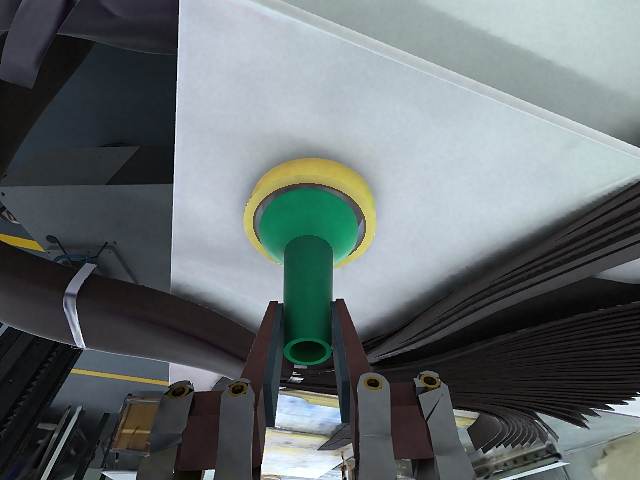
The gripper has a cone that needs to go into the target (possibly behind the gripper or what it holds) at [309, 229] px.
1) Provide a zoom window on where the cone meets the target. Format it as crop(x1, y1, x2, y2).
crop(140, 120, 450, 430)
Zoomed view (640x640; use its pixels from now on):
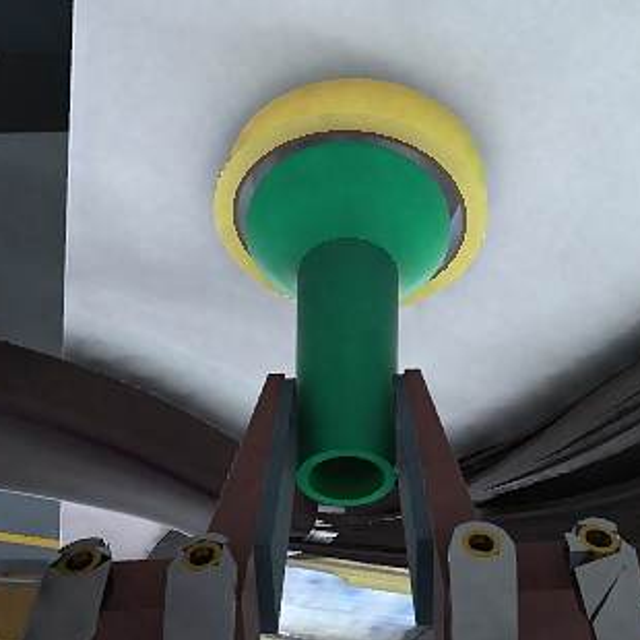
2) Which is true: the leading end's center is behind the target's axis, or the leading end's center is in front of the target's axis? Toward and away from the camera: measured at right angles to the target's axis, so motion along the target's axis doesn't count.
in front
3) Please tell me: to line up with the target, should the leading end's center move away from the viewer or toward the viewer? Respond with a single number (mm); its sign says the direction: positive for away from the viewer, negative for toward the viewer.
4.5
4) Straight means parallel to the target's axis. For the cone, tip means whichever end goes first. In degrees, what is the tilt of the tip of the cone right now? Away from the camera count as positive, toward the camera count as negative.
+5°
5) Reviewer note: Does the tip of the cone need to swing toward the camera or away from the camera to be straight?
The tip needs to swing 5° toward the camera.
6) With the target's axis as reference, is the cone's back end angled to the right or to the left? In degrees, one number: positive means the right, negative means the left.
1
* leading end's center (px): [348, 231]
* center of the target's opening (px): [350, 226]
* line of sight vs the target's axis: 41°
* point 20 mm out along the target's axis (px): [347, 266]
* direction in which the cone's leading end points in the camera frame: [-0.02, -0.62, 0.79]
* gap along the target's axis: 7.7 mm
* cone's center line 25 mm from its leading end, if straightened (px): [345, 284]
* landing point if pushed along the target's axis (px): [349, 217]
